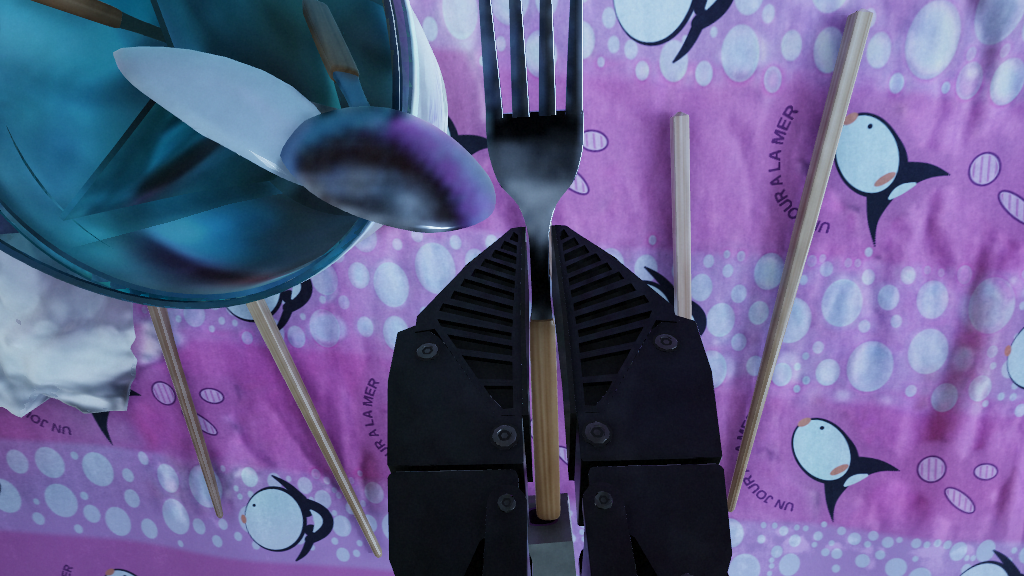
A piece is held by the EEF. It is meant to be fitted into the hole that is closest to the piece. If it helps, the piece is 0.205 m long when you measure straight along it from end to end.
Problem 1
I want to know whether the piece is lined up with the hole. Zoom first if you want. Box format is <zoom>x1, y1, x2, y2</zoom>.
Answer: <zoom>500, 450, 600, 550</zoom>
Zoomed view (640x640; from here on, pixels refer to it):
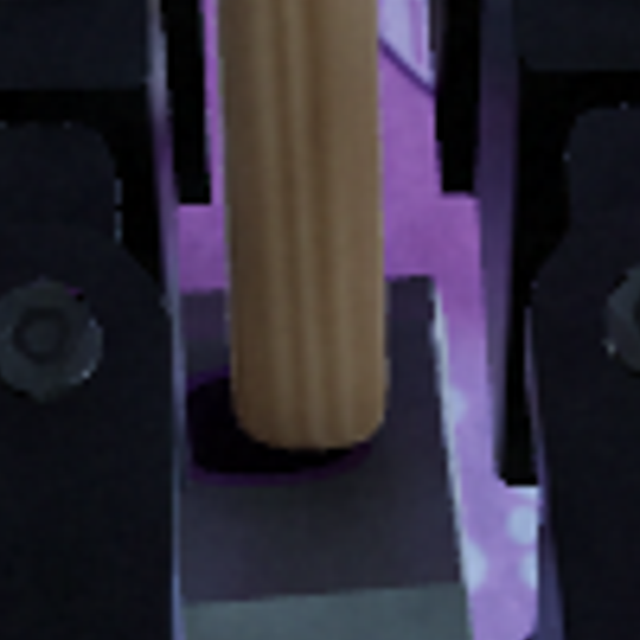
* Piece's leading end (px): x=310, y=418
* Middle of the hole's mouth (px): x=268, y=422
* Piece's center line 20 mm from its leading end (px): x=304, y=234
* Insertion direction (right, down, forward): [0.12, 0.89, 0.44]
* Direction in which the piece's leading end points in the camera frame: [0.06, 0.84, 0.54]
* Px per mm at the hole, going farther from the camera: 12.8

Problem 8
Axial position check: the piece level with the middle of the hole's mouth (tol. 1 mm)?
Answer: Yes
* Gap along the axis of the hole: 0.5 mm
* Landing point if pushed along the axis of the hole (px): x=310, y=423

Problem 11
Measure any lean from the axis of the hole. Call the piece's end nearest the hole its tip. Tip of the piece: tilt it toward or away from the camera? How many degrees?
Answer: Toward, 6°

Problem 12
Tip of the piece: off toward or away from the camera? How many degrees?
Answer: Away, 6°

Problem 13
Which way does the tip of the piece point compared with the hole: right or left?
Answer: Left

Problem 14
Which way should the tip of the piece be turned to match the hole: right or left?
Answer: Right

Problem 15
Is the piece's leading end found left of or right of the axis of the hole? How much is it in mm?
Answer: 2.9 mm right
